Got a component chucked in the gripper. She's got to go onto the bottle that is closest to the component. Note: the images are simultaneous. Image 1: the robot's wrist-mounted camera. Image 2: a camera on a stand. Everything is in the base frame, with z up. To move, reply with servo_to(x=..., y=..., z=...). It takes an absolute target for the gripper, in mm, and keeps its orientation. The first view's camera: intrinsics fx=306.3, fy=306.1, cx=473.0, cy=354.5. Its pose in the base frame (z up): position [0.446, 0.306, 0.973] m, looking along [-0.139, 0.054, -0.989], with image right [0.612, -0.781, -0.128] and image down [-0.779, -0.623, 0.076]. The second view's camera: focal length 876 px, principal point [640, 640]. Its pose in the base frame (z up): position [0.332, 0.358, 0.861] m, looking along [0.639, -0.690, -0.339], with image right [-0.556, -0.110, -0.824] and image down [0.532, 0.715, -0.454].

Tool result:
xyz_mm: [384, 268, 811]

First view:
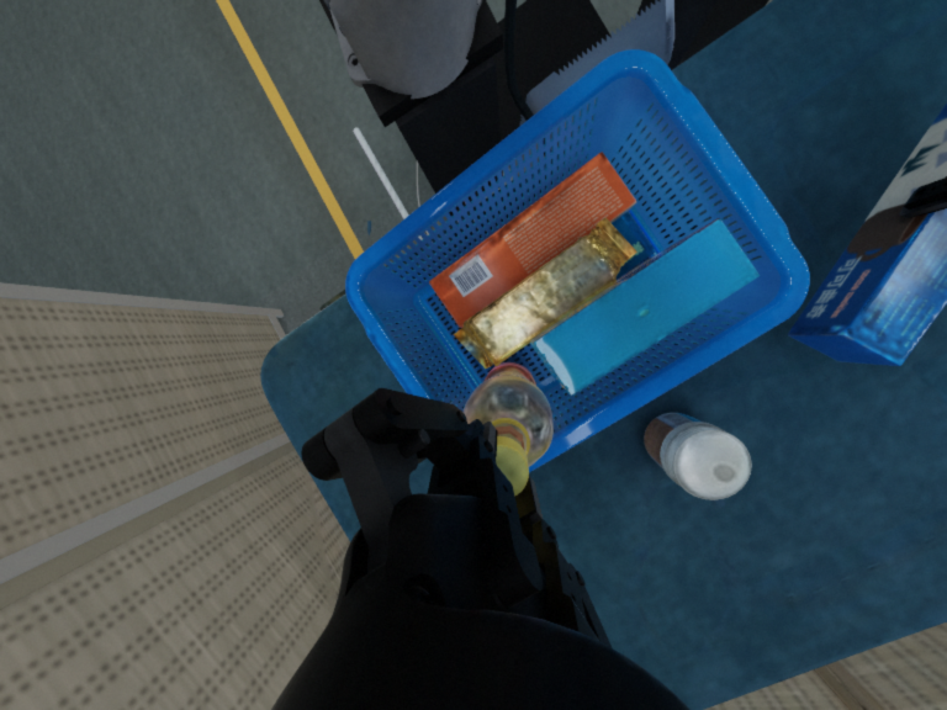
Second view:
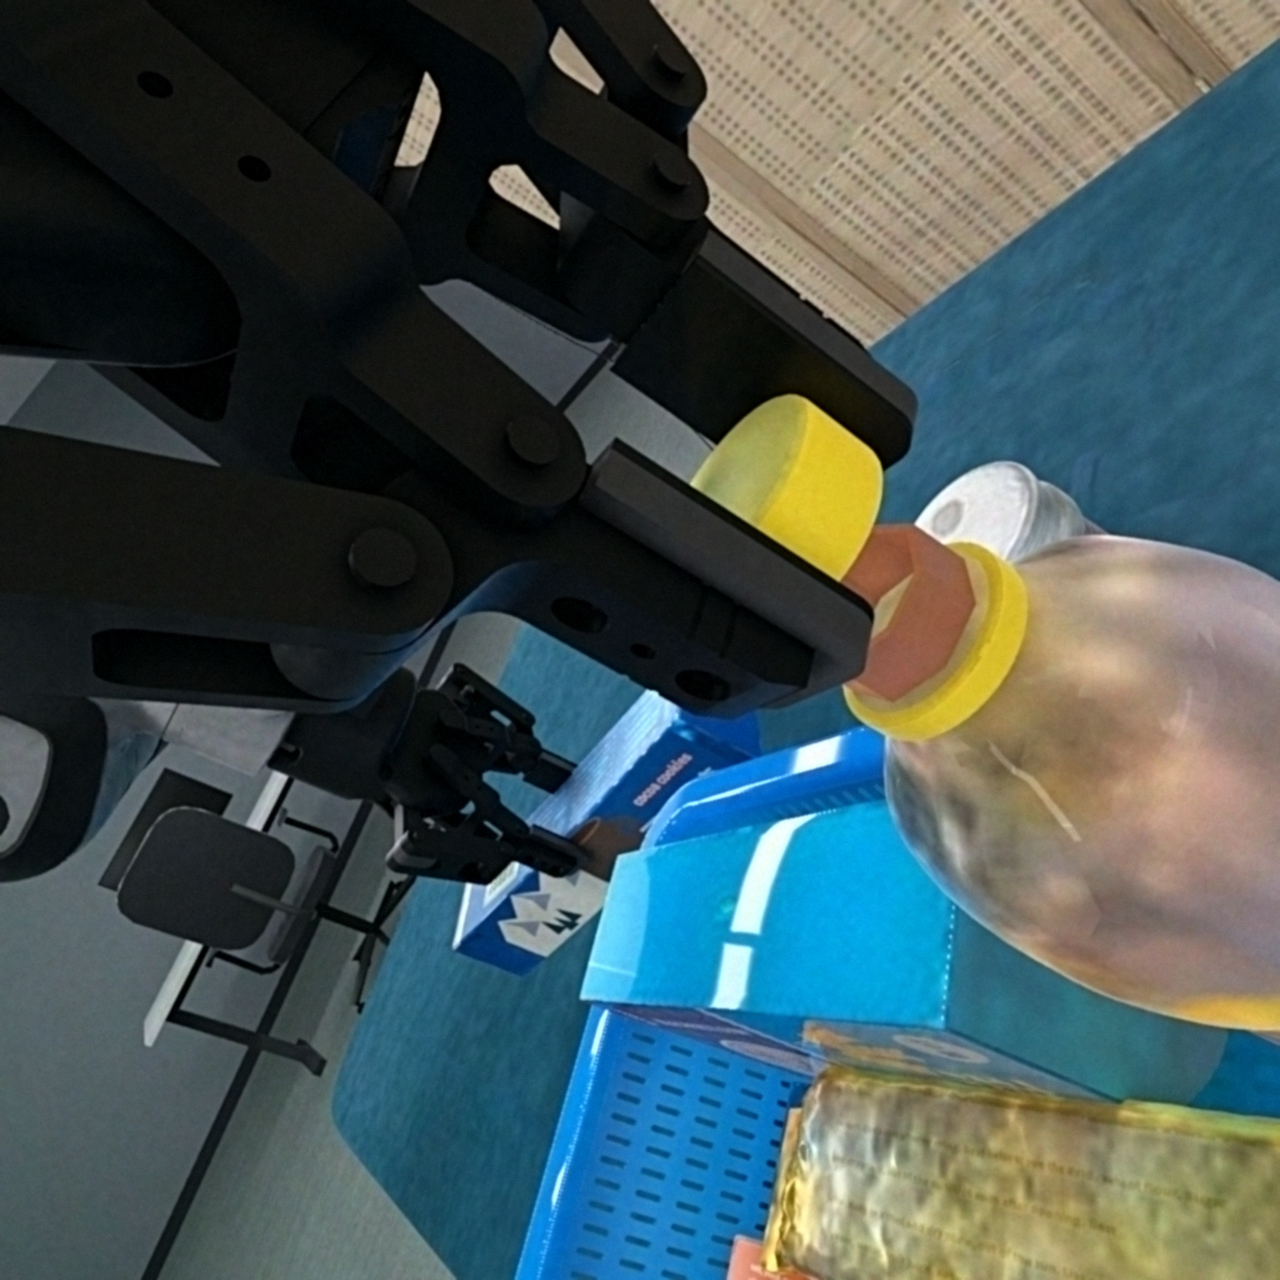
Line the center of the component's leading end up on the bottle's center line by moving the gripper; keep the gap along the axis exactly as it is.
servo_to(x=387, y=267, z=811)
